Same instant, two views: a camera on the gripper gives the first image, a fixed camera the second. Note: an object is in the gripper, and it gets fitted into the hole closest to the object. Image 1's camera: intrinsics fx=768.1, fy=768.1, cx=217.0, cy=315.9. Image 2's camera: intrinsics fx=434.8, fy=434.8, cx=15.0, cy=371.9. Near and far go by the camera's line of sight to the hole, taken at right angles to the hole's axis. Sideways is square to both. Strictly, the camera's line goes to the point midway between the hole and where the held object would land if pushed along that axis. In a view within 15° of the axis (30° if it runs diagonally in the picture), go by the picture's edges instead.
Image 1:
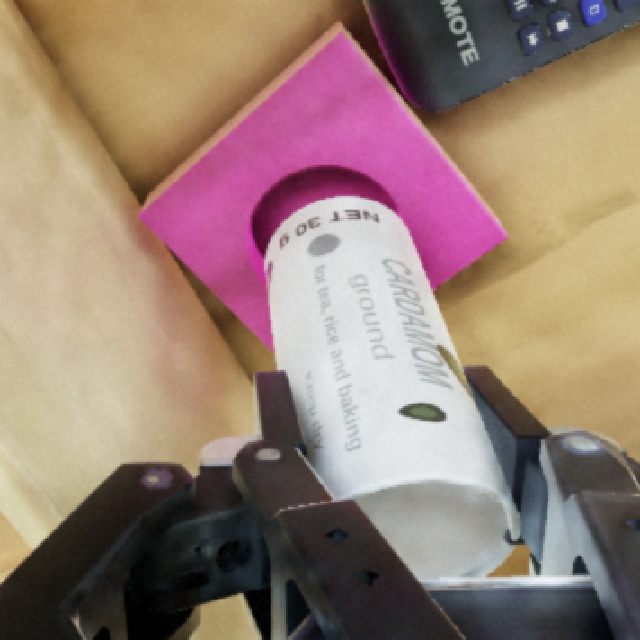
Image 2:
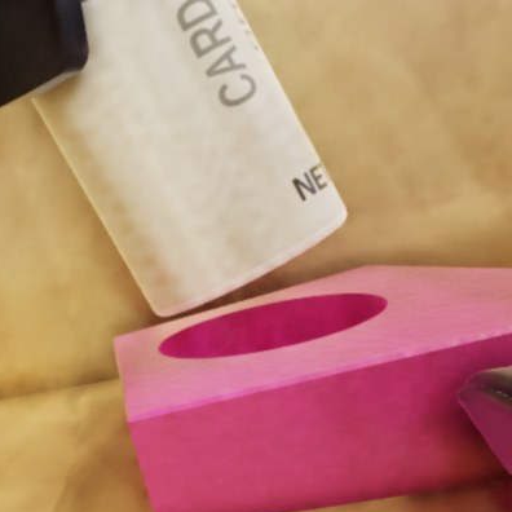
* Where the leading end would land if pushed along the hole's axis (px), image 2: (255, 328)
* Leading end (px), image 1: (337, 257)
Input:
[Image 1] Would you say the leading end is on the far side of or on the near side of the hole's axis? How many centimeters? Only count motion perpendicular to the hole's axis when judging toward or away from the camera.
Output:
0.0 cm
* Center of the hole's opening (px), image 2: (258, 324)
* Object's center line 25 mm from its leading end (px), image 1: (352, 317)
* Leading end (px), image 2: (242, 271)
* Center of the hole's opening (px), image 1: (324, 241)
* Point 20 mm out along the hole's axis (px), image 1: (325, 270)
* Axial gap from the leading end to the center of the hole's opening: 1.3 cm
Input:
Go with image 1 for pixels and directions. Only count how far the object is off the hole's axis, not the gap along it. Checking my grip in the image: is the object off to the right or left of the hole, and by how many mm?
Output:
Right, 3 mm
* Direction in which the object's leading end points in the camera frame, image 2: [0.52, 0.85, 0.07]
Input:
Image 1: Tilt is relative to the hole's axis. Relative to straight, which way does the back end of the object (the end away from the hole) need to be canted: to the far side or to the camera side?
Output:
Camera side
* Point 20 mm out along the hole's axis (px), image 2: (239, 237)
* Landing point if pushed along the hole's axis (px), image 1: (336, 239)
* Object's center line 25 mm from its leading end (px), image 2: (185, 168)
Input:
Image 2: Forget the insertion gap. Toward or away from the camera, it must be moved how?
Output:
Away from the camera
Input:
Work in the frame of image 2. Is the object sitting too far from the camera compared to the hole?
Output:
No
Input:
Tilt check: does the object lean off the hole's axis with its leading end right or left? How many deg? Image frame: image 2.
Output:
14° right
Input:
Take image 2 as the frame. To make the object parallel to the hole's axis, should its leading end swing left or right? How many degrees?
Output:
14° left
